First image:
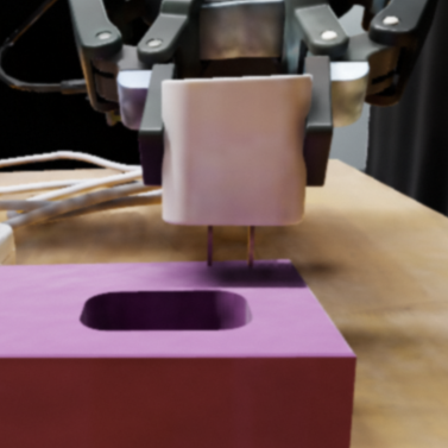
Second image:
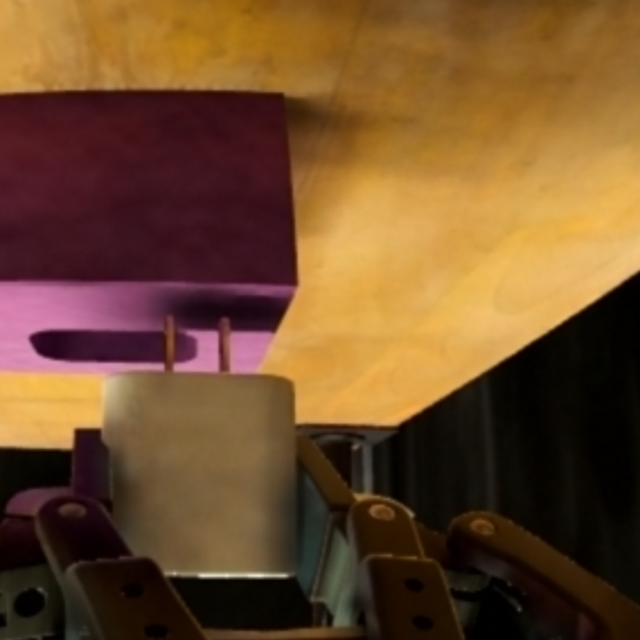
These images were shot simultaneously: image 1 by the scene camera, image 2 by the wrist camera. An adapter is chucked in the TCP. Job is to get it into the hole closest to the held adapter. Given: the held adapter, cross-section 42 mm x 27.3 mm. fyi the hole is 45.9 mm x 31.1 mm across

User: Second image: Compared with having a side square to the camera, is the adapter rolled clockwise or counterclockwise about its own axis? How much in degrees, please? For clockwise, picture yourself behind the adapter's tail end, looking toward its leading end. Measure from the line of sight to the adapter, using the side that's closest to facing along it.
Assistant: Clockwise, 7°
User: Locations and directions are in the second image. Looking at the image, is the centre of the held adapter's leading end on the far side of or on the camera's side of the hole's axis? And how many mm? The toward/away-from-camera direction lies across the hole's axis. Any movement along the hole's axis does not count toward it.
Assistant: Camera's side, 33.2 mm
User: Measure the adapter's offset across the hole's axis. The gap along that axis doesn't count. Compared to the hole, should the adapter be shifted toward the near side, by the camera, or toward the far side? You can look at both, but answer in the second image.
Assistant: Toward the far side, 33.2 mm.
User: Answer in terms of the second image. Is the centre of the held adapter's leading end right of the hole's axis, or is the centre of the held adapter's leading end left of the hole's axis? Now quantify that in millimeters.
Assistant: Right, 20.2 mm
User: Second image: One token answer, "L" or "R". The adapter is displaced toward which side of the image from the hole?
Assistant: R
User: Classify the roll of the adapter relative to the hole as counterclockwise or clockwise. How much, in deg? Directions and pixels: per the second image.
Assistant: Clockwise, 5°
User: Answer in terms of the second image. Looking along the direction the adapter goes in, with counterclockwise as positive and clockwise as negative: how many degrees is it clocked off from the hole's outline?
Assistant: -5°
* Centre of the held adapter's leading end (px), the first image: (229, 265)
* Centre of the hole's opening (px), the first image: (164, 309)
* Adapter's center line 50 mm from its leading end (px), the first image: (234, 104)
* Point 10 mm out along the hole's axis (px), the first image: (163, 274)
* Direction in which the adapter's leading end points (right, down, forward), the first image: [0.04, 0.96, 0.29]
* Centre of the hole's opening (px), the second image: (114, 347)
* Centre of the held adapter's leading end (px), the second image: (196, 318)
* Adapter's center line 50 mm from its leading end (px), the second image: (195, 539)
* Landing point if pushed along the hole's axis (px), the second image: (196, 308)
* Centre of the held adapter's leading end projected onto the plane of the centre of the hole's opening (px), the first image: (229, 272)
